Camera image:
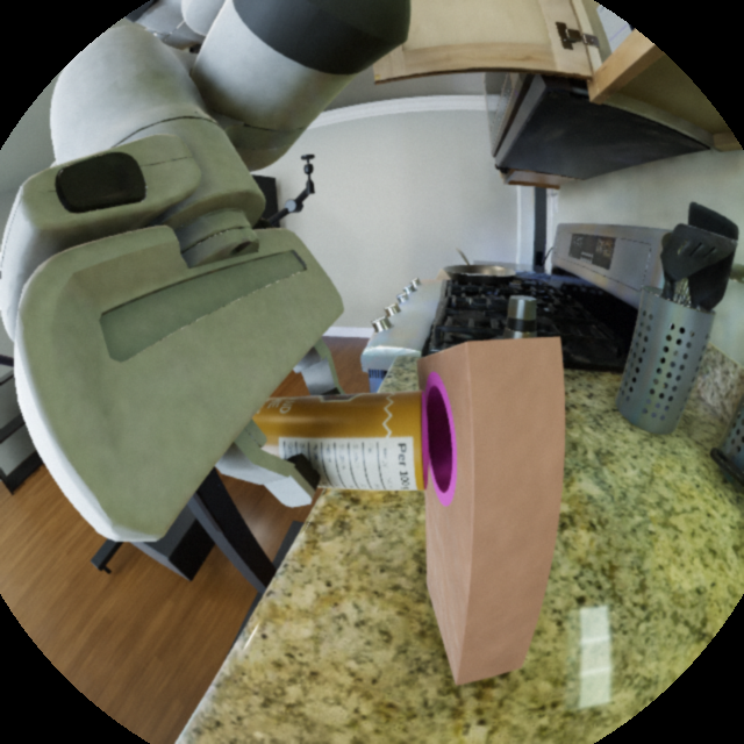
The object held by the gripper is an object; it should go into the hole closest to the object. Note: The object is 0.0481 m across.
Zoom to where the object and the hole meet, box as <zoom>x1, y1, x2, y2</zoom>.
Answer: <zoom>210, 300, 530, 620</zoom>
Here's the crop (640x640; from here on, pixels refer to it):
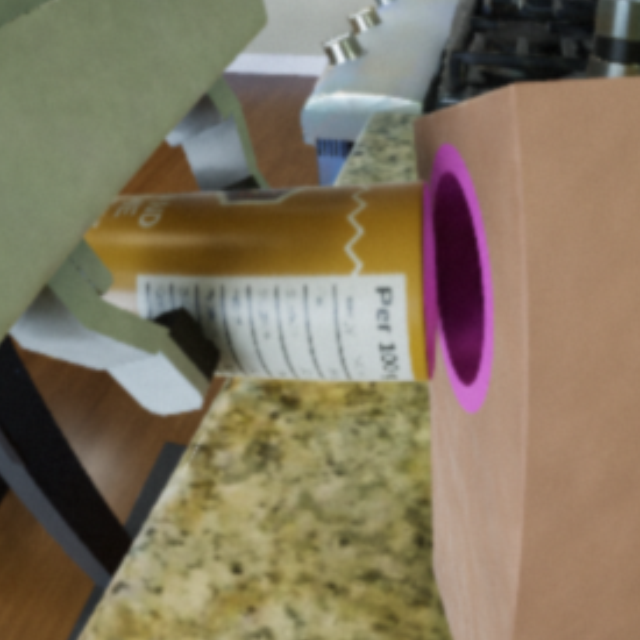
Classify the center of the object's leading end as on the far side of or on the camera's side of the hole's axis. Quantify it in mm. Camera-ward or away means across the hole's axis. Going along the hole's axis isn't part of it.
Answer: Unclear from this view: probably between 2.0 mm to the camera's side and 10.0 mm to the far side. I'd look again from closer, or from another side.
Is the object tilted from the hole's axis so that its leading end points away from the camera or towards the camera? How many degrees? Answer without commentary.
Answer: towards, 13°
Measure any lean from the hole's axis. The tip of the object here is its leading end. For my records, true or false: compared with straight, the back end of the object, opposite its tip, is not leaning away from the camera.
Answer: False
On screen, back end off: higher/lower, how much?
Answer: Higher, 4°
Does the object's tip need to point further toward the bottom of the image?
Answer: No
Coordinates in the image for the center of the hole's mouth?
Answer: (454, 278)
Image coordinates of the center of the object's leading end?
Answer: (430, 280)
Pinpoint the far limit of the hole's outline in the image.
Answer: (435, 281)
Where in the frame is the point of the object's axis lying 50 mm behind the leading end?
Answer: (234, 283)
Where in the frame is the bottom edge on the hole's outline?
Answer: (464, 385)
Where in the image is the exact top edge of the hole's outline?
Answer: (443, 172)
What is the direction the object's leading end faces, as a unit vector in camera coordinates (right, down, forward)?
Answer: [0.97, -0.07, -0.23]
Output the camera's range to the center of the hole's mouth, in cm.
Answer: 14.5 cm
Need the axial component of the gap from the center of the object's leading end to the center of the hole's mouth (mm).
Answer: 5.7 mm
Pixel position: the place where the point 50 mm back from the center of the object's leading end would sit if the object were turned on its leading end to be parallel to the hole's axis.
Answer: (221, 297)
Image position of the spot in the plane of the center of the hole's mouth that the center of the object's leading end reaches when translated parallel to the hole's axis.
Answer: (454, 278)
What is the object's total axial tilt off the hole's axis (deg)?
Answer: 14°
